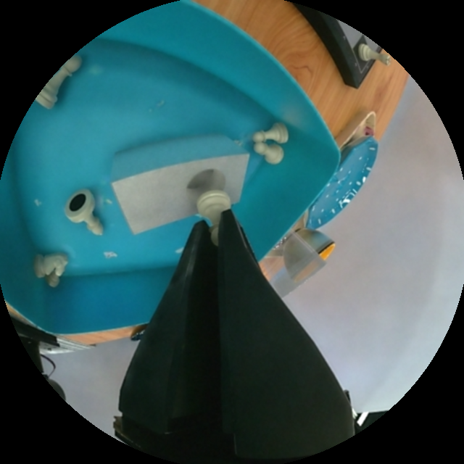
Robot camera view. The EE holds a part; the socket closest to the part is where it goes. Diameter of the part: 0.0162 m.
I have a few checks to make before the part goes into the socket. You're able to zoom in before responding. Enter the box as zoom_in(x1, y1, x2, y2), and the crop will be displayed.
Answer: zoom_in(160, 130, 270, 240)
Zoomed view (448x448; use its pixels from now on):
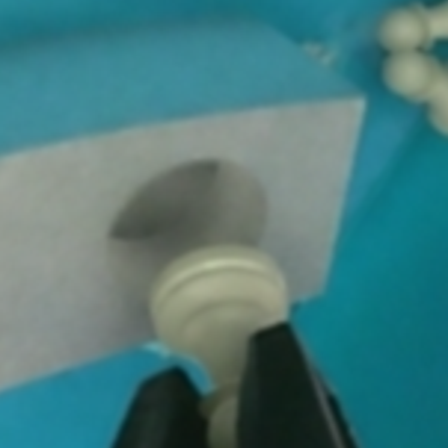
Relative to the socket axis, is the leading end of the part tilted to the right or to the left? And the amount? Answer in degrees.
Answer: 17° right
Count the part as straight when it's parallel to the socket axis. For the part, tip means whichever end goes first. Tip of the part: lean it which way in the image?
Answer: Left
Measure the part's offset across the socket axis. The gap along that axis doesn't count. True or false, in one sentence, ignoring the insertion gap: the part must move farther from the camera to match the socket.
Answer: False, it must not move farther from the camera.
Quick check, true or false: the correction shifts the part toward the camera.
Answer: True
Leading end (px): [216, 291]
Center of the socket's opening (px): [190, 235]
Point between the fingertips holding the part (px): [276, 439]
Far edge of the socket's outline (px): [223, 283]
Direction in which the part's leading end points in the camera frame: [-0.22, -0.84, 0.50]
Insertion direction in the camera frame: [-0.49, -0.72, 0.49]
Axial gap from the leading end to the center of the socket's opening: 6 mm
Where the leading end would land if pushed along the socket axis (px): [198, 265]
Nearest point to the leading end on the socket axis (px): [208, 261]
